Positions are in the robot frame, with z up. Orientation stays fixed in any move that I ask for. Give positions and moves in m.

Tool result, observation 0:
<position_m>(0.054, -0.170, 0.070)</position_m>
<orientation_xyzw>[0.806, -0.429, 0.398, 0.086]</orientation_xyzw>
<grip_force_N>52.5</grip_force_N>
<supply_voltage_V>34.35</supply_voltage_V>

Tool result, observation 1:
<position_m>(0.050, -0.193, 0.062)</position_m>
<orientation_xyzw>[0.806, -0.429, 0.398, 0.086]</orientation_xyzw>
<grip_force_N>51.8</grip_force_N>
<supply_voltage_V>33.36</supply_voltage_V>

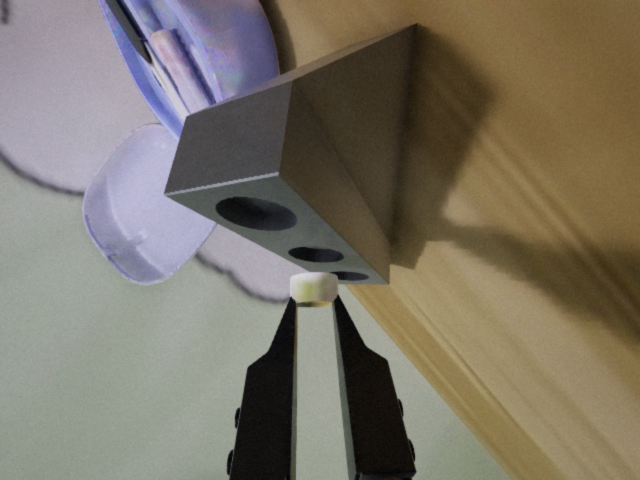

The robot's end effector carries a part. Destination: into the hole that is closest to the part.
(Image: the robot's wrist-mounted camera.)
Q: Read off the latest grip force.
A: 51.8 N

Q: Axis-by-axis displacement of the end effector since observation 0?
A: (-0.004, -0.023, -0.008)

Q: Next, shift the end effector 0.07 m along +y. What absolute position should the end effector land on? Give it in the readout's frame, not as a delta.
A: (0.050, -0.123, 0.062)
